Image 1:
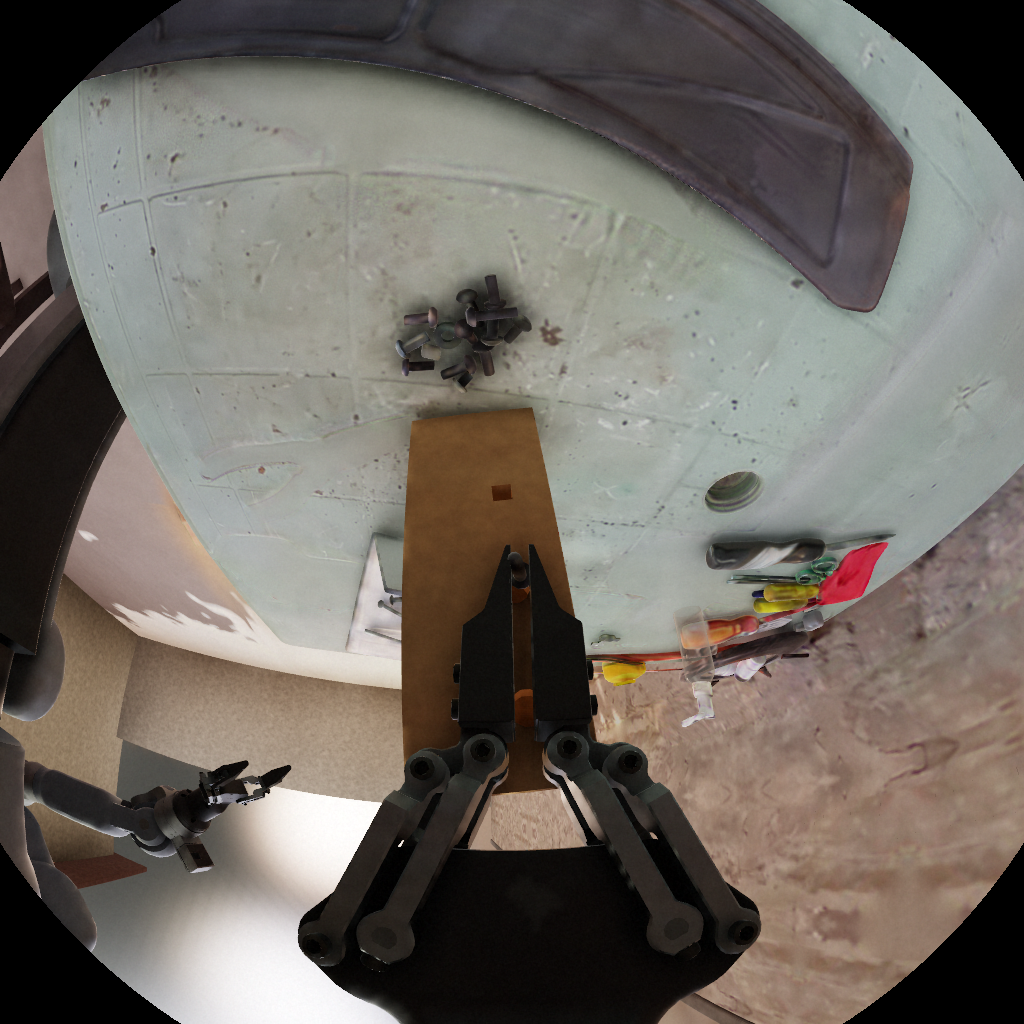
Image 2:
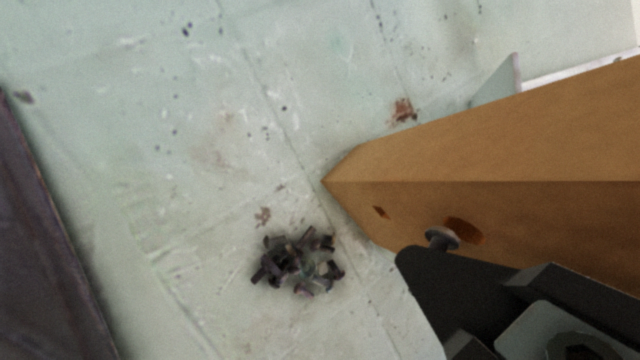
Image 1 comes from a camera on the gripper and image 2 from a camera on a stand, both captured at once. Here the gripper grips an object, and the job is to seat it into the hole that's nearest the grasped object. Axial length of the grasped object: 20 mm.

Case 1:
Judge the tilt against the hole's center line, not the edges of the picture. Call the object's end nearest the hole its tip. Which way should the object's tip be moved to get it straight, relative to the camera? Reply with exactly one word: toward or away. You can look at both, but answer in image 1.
toward

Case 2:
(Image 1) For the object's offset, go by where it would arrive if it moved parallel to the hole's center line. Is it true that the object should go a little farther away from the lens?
No

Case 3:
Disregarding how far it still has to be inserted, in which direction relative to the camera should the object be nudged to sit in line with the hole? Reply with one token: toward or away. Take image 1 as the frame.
toward

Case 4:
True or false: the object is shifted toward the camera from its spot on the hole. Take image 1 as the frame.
False

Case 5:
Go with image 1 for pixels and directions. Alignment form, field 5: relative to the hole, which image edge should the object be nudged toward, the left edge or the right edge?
Left edge

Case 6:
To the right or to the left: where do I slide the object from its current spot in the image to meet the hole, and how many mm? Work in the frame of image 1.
To the left, 2.7 mm

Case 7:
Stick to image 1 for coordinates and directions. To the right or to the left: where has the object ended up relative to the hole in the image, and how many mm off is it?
To the right, 2.7 mm
